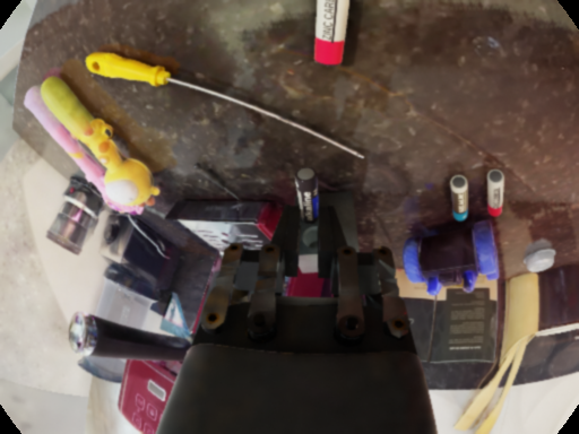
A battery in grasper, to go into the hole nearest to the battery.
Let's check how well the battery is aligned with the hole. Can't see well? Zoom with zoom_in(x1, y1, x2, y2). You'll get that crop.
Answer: zoom_in(250, 160, 370, 280)
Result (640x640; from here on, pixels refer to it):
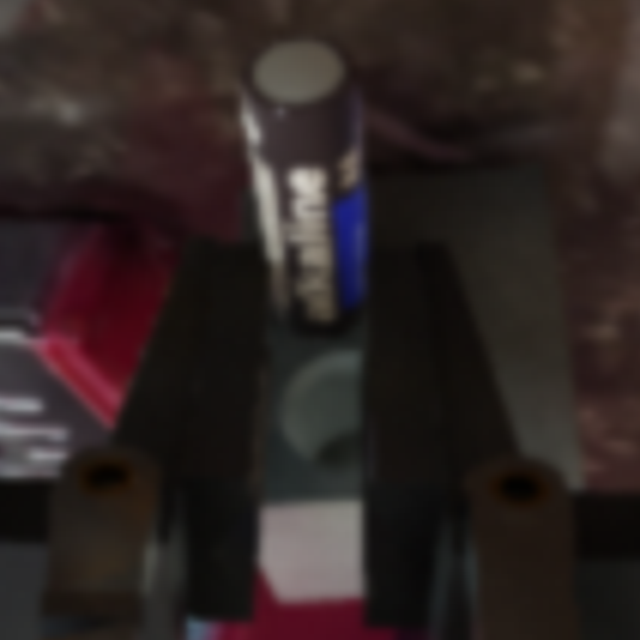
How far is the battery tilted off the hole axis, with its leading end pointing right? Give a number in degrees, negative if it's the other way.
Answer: -4
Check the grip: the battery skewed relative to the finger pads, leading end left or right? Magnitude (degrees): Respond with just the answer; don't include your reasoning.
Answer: right, 4°
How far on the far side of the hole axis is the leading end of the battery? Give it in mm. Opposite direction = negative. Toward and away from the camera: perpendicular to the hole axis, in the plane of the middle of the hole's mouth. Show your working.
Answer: Leading end at (323, 308), hole at (344, 408)
Gap along the axis ≈ 10.2 mm
Pushed straight in, it lands at (330, 340)
Its miss has a component of 69.0 px to the far side
Scale that way ≈ 5.76 px/mm
Offset = 69.0 / 5.76 = 12.0 mm
Answer: 12.0
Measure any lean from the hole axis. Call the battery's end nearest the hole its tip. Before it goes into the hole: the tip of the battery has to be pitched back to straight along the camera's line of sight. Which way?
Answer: Away from the lens
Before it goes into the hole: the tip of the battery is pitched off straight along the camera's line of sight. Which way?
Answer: Toward the lens
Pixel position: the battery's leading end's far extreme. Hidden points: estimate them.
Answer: (315, 272)
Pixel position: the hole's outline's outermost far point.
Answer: (332, 352)
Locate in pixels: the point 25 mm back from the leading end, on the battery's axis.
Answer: (312, 203)
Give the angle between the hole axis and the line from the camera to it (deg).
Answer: 26°
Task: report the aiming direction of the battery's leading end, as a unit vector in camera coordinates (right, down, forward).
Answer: [0.13, 0.57, 0.81]
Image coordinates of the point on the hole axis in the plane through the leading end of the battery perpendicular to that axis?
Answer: (338, 378)
